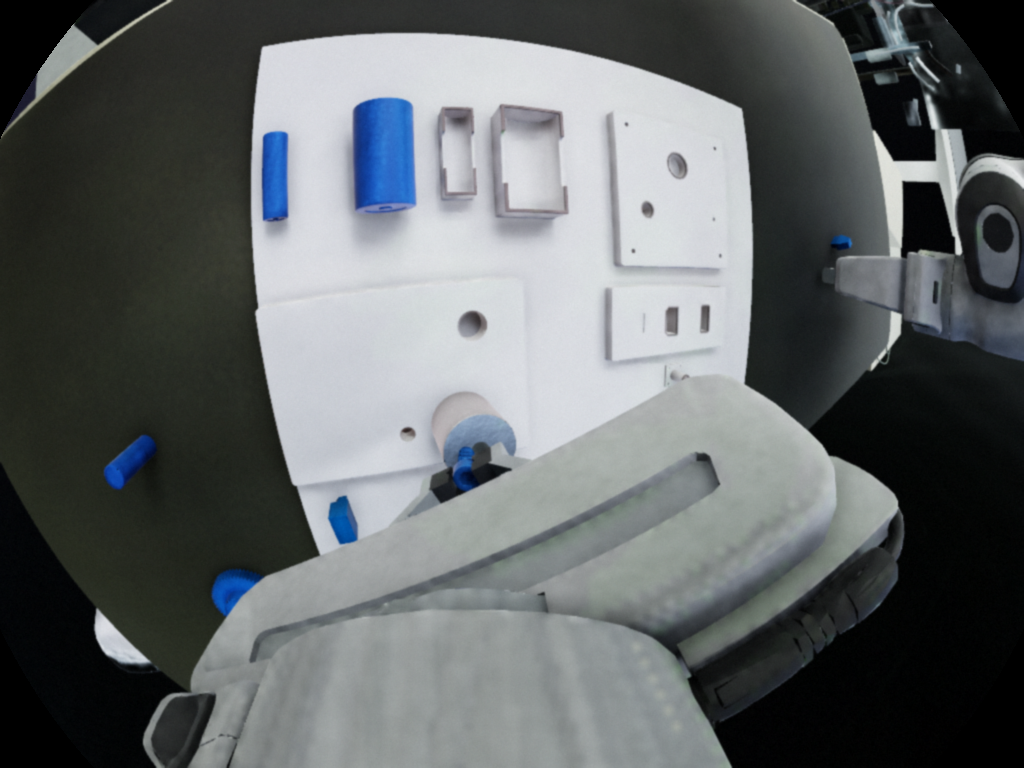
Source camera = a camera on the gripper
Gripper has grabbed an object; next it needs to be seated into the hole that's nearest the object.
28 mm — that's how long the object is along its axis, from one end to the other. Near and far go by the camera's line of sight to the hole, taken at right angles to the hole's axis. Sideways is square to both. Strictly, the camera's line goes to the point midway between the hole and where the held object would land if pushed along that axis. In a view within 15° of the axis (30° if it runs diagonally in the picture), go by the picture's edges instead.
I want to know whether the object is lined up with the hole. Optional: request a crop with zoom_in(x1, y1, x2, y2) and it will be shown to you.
zoom_in(410, 410, 510, 510)
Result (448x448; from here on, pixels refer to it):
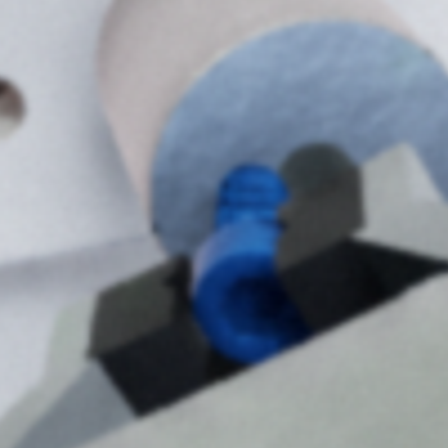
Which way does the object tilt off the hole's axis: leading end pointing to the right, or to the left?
Right
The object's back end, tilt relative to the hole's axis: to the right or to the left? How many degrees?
10 degrees left
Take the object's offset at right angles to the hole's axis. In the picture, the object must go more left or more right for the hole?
More right
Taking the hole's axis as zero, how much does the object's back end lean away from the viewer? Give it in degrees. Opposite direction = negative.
-8
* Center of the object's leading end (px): (253, 196)
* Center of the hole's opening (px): (316, 178)
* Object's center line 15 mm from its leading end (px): (255, 253)
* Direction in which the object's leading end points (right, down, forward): [-0.12, -0.23, 0.97]
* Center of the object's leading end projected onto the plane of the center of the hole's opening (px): (251, 191)
